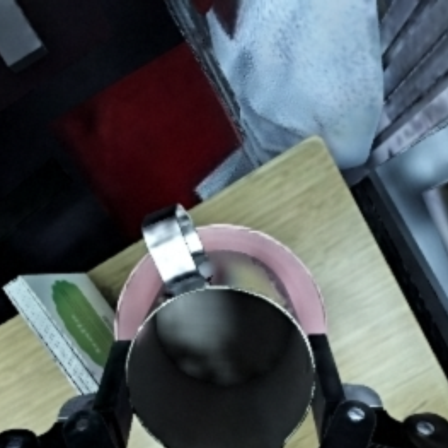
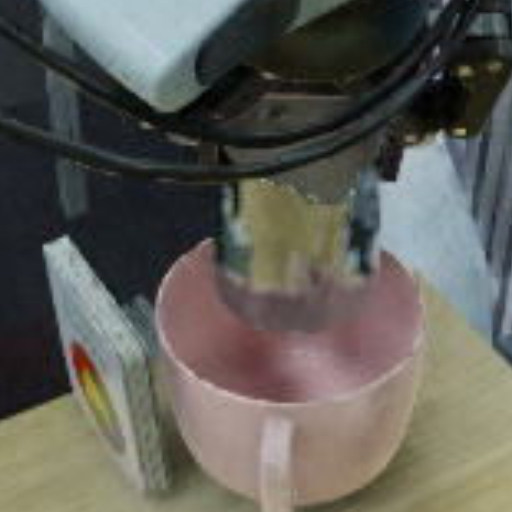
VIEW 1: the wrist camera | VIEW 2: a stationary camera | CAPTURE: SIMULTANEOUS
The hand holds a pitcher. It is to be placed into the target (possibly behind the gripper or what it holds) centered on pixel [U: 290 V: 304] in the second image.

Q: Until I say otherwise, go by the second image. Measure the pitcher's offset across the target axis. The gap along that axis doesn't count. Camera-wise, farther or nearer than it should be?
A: Farther
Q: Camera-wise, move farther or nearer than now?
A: Nearer
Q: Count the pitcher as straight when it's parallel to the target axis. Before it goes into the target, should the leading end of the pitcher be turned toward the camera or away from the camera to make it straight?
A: toward
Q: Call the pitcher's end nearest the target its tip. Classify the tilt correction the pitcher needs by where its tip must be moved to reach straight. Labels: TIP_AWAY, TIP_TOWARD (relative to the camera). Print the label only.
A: TIP_TOWARD
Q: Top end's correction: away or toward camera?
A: away
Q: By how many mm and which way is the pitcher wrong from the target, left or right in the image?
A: 1.9 mm right
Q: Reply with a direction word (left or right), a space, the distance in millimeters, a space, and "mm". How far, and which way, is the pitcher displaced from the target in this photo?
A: right 1.9 mm
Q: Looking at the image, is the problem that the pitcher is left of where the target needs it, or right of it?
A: It's right of it.
